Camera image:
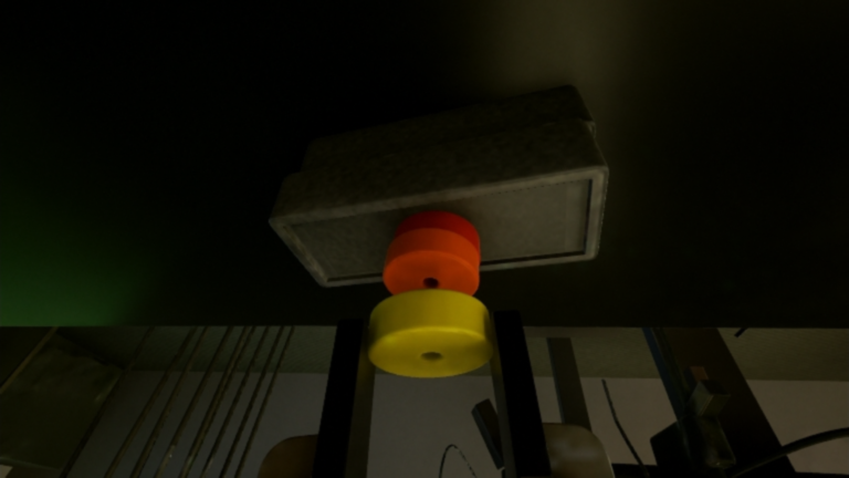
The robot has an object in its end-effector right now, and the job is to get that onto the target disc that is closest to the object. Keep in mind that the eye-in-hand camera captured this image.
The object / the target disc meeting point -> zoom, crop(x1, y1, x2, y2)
crop(330, 150, 560, 380)
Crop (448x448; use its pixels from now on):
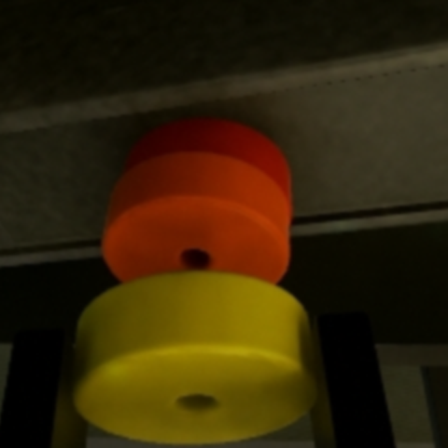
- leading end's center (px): (193, 328)
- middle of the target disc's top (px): (195, 261)
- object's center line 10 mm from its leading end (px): (195, 394)
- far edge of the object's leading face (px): (189, 375)
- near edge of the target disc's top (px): (198, 199)
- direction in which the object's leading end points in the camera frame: [-0.02, -0.77, 0.64]
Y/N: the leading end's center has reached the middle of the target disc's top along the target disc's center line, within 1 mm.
no
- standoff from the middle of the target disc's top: 20 mm
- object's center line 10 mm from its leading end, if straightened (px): (189, 392)
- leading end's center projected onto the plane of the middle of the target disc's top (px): (199, 222)
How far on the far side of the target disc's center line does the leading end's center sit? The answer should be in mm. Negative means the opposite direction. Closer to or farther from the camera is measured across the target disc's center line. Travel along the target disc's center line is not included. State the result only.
-11
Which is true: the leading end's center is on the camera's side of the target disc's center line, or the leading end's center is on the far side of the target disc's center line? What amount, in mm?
11 mm to the camera's side
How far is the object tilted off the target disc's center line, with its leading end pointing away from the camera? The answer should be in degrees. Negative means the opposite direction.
-2
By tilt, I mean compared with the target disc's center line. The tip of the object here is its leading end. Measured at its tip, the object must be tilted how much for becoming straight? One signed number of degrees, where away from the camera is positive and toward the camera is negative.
+2°
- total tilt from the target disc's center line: 5 degrees
